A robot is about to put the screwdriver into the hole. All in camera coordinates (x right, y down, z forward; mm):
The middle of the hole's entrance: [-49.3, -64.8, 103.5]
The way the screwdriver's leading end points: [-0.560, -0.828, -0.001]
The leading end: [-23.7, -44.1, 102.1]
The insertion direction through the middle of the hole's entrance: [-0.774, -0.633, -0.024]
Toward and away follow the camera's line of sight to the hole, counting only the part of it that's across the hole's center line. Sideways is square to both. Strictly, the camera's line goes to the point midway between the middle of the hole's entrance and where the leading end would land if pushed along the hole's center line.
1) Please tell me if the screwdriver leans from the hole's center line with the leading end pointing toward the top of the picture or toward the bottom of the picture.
up
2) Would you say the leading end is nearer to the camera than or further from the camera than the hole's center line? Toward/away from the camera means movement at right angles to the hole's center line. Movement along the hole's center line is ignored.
nearer
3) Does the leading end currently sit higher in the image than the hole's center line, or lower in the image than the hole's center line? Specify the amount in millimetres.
0.5 mm higher
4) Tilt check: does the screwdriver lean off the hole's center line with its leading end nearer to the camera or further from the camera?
further
